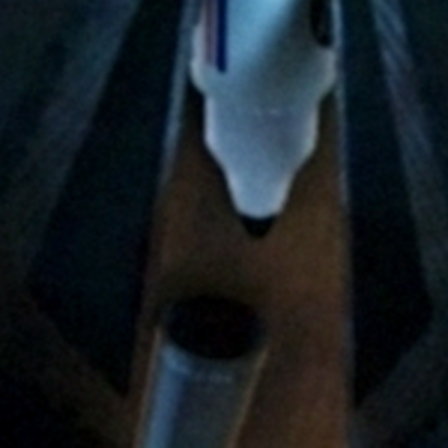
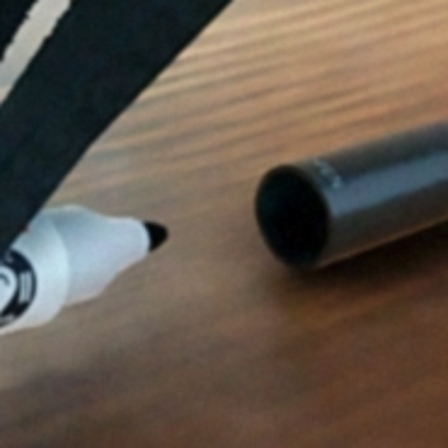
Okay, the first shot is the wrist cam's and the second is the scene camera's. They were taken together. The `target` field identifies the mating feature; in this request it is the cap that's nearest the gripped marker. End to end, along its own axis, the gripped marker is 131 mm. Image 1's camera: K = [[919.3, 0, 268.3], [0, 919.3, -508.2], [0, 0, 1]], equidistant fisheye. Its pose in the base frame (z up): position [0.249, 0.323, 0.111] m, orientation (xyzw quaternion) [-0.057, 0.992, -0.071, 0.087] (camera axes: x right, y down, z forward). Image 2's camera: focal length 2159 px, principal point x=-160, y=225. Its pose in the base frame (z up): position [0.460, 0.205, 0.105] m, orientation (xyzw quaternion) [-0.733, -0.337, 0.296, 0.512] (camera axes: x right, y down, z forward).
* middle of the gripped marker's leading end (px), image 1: x=257, y=236
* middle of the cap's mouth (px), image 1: x=214, y=327
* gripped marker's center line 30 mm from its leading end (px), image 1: x=264, y=56
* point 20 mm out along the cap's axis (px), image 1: x=239, y=229
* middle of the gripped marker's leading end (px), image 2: x=164, y=232
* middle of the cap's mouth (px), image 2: x=293, y=217
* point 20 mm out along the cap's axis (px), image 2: x=187, y=252
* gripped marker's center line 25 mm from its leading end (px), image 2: x=37, y=261
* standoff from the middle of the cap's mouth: 21.7 mm
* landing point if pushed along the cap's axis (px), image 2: x=279, y=196
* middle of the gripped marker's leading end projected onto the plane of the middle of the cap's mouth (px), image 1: x=229, y=343
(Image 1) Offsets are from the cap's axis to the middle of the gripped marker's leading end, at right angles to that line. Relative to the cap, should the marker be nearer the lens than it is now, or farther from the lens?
Farther
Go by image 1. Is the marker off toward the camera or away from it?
toward
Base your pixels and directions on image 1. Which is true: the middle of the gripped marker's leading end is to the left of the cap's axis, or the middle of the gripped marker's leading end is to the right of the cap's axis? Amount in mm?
right, 2.5 mm
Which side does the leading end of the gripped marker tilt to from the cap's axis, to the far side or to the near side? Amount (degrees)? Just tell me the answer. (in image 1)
far side, 7°
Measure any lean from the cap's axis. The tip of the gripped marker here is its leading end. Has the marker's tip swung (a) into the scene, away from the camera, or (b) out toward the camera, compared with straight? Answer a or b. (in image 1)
a
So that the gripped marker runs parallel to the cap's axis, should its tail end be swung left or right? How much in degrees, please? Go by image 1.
right, 8°
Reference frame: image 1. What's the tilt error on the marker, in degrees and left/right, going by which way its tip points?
8° right
